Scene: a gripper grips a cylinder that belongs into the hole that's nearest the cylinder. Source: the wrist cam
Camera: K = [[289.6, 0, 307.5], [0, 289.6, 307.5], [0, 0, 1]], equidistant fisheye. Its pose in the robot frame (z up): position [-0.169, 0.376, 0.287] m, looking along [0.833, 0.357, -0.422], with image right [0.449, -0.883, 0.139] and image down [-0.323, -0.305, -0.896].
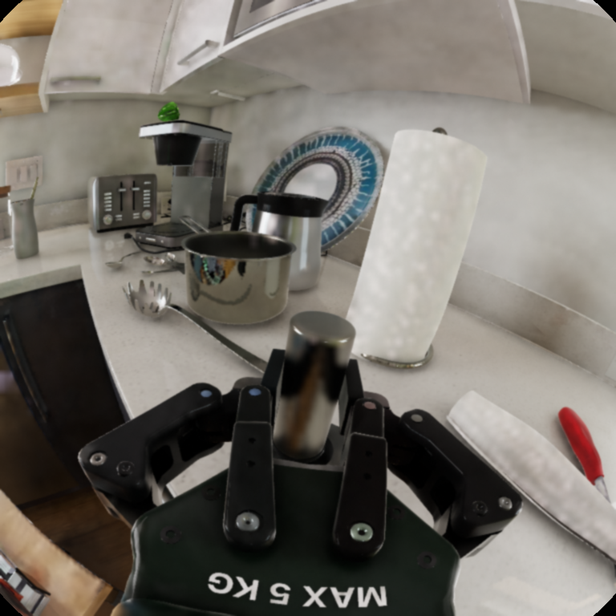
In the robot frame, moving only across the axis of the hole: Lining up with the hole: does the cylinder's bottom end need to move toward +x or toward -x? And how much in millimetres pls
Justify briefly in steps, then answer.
Move to the right ≈ 5.8 mm, along [0.32, -0.95, 0.00]
Move further from the camera ≈ 0.2 mm, along [0.95, 0.32, 0.00]
x: 5.8 × 0.32 + 0.2 × 0.95 = 2.0 mm
Final answer: +x, 2.0 mm

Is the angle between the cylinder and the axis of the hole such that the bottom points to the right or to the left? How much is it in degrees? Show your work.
Bottom at (298,442)
50 mm back along its center line: (312,378)
If it were straight, that would be at (309,382)
The difference has a component of 1.4 px to the right
At about 1.98 px/mm, that's 1.4 / 1.98 = 0.7 mm
Its upper end leans asin(0.7 / 50) = 1° that way, so its bottom points to the left
Final answer: Left, 1°

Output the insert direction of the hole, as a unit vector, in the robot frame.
[0.00, 0.00, -1.00]

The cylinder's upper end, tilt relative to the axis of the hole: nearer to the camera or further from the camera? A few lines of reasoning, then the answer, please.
Bottom at (298,442)
50 mm back along its center line: (312,378)
If it were straight, that would be at (309,382)
The difference has a component of 4.1 px further from the camera
At about 1.23 px/mm, that's 4.1 / 1.23 = 3.3 mm
Its upper end leans asin(3.3 / 50) = 4° that way, so its bottom points nearer to the camera
Final answer: Further

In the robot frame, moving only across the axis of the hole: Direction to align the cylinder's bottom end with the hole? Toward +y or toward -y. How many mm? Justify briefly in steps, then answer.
Move to the right ≈ 5.8 mm, along [0.32, -0.95, 0.00]
Move further from the camera ≈ 0.2 mm, along [0.95, 0.32, 0.00]
y: 5.8 × -0.95 + 0.2 × 0.32 = -5.4 mm
Final answer: -y, 5.4 mm

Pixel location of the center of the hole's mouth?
(306,447)

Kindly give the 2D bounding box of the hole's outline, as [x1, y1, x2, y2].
[279, 427, 333, 470]

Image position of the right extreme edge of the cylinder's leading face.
(324,448)

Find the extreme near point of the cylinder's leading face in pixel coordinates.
(293,462)

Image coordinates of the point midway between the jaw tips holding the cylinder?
(312,369)

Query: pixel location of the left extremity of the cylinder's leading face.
(271,436)

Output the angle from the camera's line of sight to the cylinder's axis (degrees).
42°

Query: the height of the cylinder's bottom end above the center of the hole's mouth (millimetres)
3.5 mm

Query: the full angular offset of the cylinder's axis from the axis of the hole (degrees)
4°
